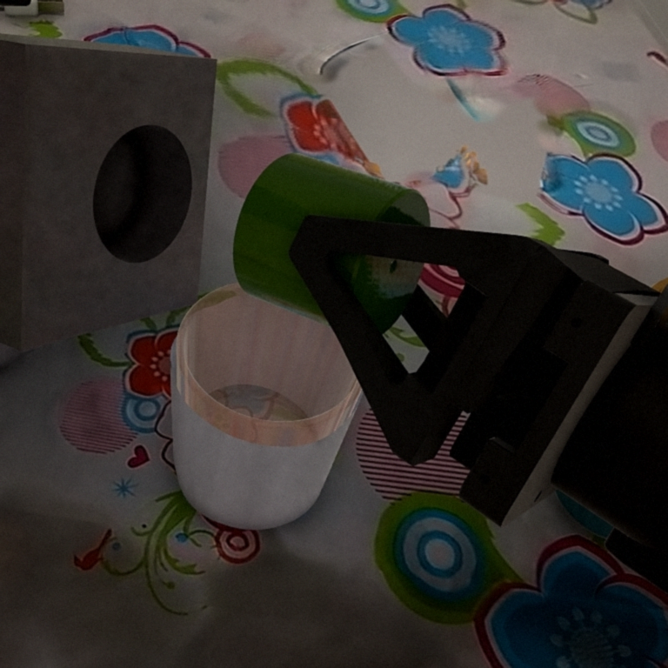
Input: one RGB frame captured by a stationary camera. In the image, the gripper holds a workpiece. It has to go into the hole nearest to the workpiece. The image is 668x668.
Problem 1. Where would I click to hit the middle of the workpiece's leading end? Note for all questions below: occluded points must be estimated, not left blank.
(280, 227)
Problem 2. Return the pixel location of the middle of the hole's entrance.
(145, 195)
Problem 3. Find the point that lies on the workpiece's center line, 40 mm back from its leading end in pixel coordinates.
(378, 261)
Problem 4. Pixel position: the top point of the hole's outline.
(162, 126)
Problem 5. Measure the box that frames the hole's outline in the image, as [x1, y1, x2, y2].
[93, 124, 191, 262]
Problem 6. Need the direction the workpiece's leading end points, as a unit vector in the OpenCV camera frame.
[-0.84, -0.34, 0.43]
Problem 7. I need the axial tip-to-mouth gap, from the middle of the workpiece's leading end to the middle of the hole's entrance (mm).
61.2 mm
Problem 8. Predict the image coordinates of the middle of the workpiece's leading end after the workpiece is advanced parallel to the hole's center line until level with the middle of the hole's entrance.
(149, 192)
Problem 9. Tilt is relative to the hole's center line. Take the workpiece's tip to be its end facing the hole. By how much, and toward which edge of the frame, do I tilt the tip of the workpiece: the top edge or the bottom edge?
4° toward the bottom edge
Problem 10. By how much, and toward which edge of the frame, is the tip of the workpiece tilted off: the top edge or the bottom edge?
4° toward the top edge
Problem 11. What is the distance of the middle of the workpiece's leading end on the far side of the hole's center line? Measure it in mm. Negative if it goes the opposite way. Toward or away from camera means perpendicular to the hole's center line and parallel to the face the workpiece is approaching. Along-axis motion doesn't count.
+1.8
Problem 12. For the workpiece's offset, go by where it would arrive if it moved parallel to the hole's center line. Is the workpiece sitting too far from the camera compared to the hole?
Yes
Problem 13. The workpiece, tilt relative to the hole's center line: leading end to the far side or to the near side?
near side
